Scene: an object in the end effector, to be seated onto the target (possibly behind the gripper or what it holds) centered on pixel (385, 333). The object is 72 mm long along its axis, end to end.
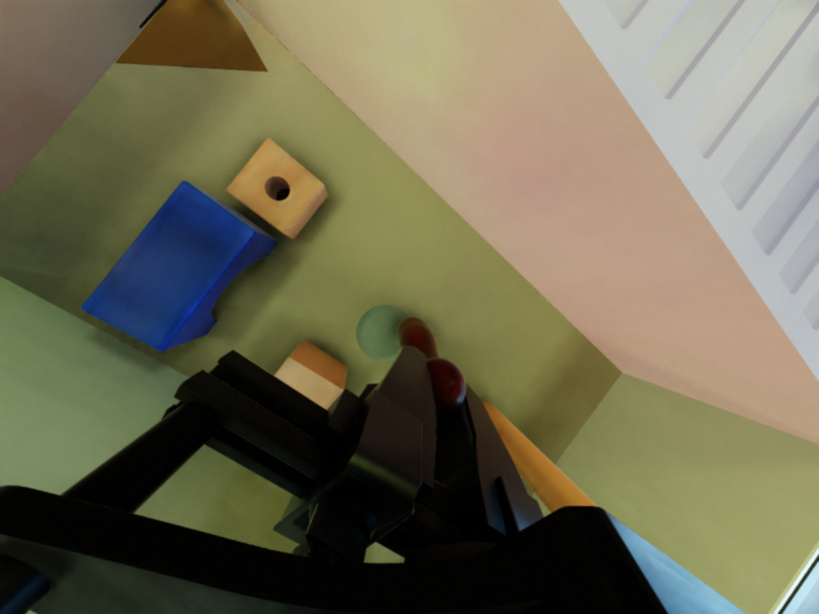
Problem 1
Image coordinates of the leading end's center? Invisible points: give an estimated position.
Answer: (411, 330)
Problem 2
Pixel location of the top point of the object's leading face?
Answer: (411, 315)
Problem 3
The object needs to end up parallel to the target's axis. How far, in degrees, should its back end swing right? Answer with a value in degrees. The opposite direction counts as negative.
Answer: 4
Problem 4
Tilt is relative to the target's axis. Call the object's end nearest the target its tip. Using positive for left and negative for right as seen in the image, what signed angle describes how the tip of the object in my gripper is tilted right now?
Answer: -4°
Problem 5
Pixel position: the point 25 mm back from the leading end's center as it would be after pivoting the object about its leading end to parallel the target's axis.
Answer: (422, 341)
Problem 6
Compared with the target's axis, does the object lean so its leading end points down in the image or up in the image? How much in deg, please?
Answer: 4° up
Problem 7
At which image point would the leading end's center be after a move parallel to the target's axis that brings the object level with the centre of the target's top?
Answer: (410, 329)
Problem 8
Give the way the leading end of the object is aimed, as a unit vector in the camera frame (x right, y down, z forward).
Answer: [-0.14, -0.20, 0.97]
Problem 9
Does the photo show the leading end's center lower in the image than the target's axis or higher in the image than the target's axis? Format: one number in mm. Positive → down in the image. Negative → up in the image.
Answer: -2.0
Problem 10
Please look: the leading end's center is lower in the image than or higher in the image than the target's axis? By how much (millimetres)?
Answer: 2.0 mm higher
